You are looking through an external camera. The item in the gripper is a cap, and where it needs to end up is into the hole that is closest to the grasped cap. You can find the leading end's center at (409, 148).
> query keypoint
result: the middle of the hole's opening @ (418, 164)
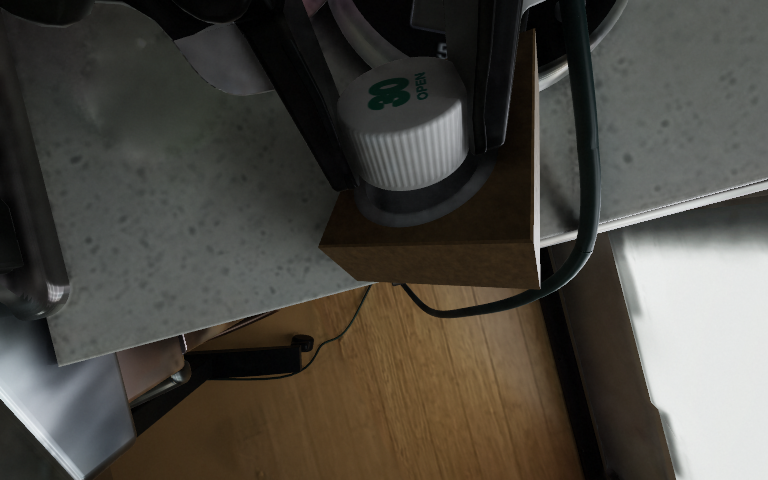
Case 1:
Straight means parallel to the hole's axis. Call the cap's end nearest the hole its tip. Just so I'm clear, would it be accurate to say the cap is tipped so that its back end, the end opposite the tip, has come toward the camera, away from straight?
Yes

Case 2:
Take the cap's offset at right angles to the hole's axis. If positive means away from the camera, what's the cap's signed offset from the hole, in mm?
+2.0 mm

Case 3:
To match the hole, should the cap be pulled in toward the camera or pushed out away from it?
Pulled in
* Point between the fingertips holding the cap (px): (410, 146)
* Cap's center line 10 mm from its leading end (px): (403, 114)
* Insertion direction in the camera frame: [0.44, 0.53, 0.73]
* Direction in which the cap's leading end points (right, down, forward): [0.22, 0.55, 0.80]
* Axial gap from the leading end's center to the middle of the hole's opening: 4.6 mm
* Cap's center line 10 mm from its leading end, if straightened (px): (394, 116)
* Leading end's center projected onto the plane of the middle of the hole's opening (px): (416, 161)
